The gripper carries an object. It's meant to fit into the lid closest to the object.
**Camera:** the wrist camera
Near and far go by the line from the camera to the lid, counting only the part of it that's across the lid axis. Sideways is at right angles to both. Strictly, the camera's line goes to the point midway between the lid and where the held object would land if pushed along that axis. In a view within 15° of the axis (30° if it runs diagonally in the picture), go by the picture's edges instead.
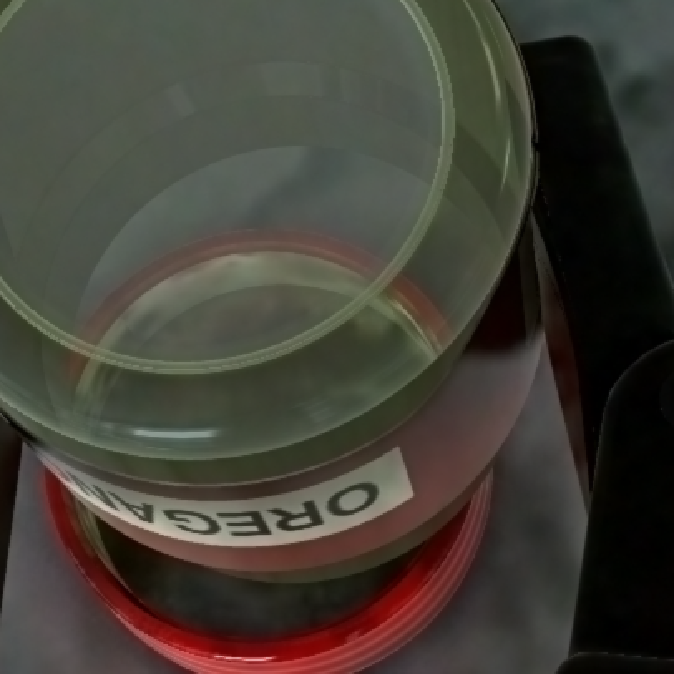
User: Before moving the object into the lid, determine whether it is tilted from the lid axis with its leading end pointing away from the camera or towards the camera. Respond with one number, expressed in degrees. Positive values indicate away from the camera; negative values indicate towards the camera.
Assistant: +1.2
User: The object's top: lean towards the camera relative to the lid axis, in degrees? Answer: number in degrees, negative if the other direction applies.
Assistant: +1.2
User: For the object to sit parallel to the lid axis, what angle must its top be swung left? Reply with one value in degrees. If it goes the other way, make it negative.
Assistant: +1.1
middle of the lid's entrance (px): (254, 432)
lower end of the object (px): (289, 353)
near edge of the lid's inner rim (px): (355, 617)
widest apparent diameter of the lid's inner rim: 413 px
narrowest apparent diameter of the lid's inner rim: 394 px
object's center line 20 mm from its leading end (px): (255, 274)
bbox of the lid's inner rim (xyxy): [59, 242, 460, 641]
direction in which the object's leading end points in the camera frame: [0.22, 0.46, 0.86]
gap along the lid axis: 21.1 mm
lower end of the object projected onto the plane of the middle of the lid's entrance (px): (325, 423)
